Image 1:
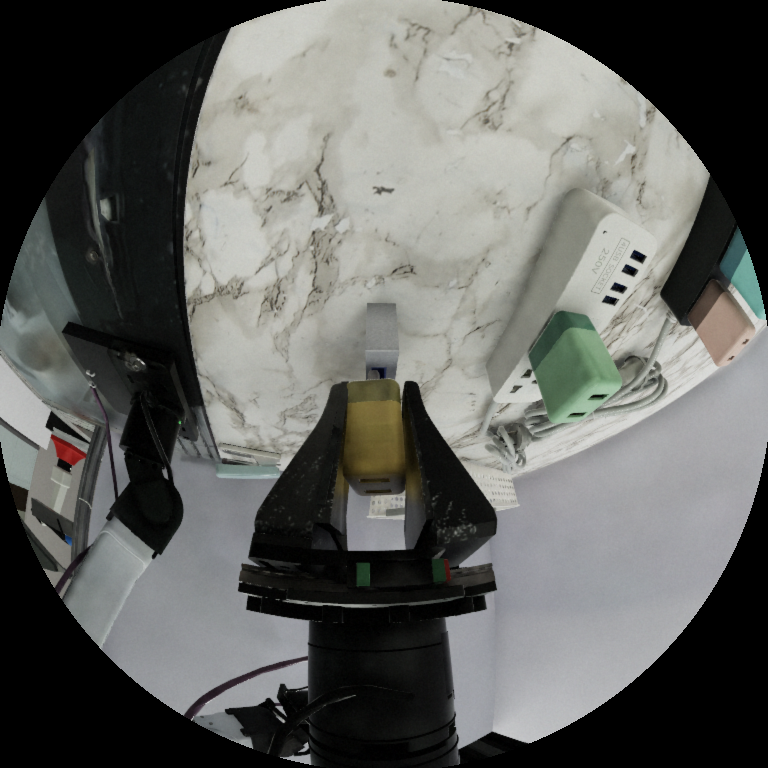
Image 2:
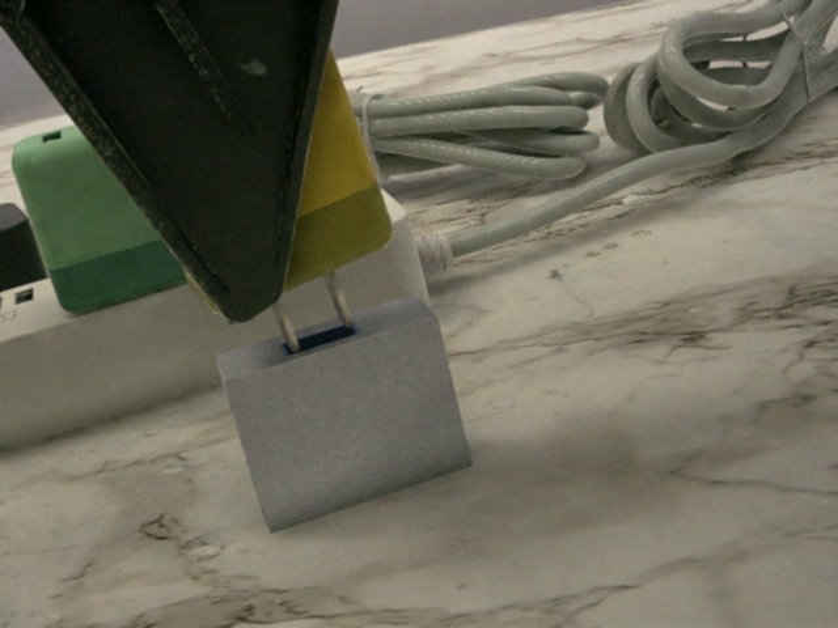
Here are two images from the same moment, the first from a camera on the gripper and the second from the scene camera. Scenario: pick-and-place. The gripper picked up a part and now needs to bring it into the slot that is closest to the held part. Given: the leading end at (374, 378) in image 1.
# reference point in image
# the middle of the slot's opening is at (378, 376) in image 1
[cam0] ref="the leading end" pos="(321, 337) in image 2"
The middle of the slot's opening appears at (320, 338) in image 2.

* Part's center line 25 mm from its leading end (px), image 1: (375, 416)
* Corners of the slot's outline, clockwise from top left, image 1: (372, 368), (385, 368), (384, 383), (371, 383)
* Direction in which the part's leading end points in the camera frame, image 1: [-0.03, -0.79, 0.61]
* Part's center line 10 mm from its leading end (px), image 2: (305, 295)
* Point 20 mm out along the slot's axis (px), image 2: (296, 253)
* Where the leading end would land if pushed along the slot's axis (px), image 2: (322, 341)
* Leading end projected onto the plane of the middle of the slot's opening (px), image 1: (374, 376)
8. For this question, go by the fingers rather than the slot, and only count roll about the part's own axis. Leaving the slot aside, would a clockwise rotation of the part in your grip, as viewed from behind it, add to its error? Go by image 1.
No
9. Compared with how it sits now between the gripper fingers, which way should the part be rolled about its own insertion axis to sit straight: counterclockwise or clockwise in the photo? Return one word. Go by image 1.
clockwise
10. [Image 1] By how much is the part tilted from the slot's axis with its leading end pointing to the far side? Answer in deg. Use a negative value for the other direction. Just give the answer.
5.2
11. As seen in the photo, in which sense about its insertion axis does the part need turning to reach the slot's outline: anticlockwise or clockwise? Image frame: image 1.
clockwise
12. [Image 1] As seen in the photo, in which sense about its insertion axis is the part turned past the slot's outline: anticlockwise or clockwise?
anticlockwise
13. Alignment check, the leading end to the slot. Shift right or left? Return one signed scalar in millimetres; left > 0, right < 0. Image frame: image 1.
-2.1
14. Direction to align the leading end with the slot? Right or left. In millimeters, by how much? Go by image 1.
Right, 2.1 mm
